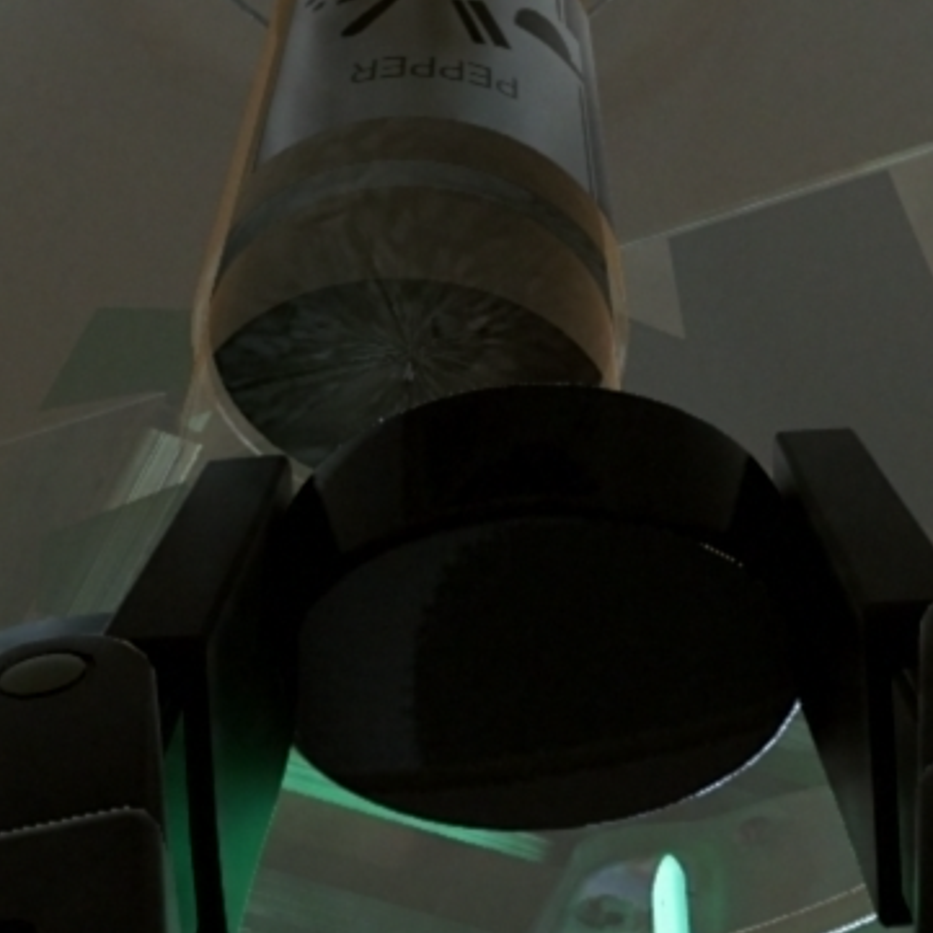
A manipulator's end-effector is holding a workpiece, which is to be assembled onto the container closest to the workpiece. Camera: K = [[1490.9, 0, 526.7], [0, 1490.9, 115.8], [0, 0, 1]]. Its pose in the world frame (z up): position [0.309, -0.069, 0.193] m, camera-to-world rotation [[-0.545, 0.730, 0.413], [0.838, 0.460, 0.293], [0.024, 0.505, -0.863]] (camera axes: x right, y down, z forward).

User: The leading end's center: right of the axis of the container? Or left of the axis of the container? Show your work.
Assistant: Leading end at x=534, y=562, container at x=410, y=354
Gap along the axis ≈ 21.7 mm
Pushed straight on, it lands at x=528, y=396
Its miss has a component of 118.1 px right
Scale that way ≈ 10.11 px/mm
Offset = 118.1 / 10.11 = 11.7 mm
=> right
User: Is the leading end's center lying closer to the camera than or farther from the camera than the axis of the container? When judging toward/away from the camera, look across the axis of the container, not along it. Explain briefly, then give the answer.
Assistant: Leading end at x=534, y=562, container at x=410, y=354
Gap along the axis ≈ 21.7 mm
Pushed straight on, it lands at x=528, y=396
Its miss has a component of 40.9 px farther from the camera
Scale that way ≈ 7.83 px/mm
Offset = 40.9 / 7.83 = 5.2 mm
=> farther
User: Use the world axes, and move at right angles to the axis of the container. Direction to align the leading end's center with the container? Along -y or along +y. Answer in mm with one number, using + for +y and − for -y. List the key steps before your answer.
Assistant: Move right ≈ -11.7 mm, along [-0.52, 0.85, 0.00]
Move farther from the camera ≈ -5.2 mm, along [0.85, 0.52, 0.00]
y: -11.7 × 0.85 + -5.2 × 0.52 = -12.6 mm
=> -12.6
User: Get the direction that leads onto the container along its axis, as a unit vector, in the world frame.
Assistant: [0.00, 0.00, -1.00]
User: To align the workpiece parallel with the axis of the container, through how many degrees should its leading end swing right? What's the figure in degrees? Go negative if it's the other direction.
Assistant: 1
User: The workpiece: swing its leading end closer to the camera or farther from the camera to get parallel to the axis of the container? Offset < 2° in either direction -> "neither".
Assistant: farther
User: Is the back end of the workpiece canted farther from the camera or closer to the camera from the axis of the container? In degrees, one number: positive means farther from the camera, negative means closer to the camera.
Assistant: 5
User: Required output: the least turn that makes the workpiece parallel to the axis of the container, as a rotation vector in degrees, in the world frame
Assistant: [3, -4, 0]
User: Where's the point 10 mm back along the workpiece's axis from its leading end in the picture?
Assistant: x=539, y=662
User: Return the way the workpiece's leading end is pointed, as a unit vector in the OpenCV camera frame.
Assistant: [-0.04, -0.58, 0.81]
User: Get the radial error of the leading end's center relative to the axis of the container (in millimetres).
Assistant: 12.8 mm
